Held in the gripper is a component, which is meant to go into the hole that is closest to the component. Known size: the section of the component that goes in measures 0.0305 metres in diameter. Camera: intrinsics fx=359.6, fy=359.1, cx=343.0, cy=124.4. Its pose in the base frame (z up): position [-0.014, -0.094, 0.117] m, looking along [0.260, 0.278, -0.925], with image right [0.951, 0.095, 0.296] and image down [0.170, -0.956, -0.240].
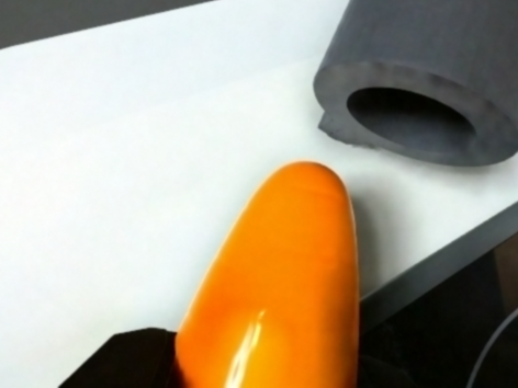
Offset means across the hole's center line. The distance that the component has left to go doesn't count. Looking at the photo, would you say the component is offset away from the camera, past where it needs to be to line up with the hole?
No

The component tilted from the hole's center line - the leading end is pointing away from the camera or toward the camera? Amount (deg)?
toward, 5°

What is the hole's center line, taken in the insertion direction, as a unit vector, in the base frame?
[0.27, 0.96, 0.00]

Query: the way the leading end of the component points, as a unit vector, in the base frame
[0.11, 0.99, 0.05]

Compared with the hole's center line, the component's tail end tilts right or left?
right

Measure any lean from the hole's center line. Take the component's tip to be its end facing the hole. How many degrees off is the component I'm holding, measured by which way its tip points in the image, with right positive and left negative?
-8°

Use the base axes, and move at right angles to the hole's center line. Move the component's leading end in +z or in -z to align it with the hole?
+z
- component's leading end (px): [314, 162]
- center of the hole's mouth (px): [408, 123]
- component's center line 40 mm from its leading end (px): [267, 354]
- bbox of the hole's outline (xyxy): [346, 87, 477, 152]
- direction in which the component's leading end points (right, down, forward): [0.22, -0.94, 0.26]
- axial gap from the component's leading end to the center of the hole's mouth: 18.0 mm
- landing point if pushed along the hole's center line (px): [342, 96]
